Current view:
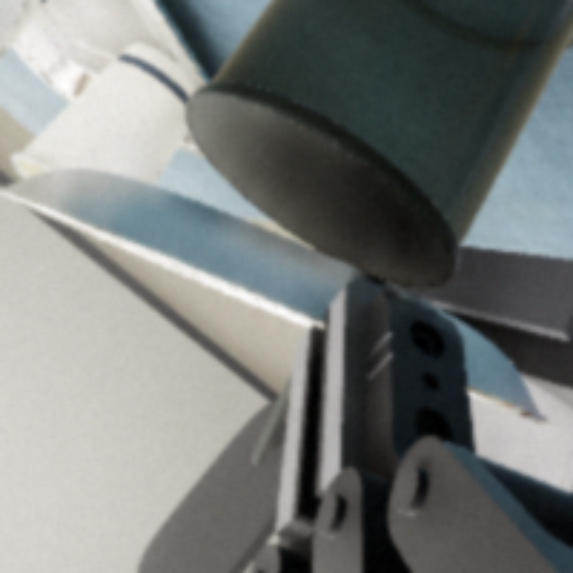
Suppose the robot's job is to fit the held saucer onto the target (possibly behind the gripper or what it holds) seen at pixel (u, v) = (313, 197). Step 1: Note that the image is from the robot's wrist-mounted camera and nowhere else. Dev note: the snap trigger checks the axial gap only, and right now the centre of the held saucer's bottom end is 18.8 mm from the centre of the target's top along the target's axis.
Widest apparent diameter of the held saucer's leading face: 444 px
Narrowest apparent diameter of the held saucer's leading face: 32 px
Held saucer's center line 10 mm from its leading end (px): (273, 294)
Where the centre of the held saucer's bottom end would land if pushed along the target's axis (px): (328, 195)
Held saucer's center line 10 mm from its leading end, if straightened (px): (267, 289)
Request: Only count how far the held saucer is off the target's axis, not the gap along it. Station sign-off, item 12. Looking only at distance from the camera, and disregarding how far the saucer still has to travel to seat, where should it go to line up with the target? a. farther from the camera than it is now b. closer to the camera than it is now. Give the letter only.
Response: a
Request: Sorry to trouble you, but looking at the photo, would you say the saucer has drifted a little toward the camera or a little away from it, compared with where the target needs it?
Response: toward
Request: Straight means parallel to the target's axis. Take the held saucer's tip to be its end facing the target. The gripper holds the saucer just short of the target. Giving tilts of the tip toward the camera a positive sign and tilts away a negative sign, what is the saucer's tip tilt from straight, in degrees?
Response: +10°
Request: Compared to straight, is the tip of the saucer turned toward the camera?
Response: Yes
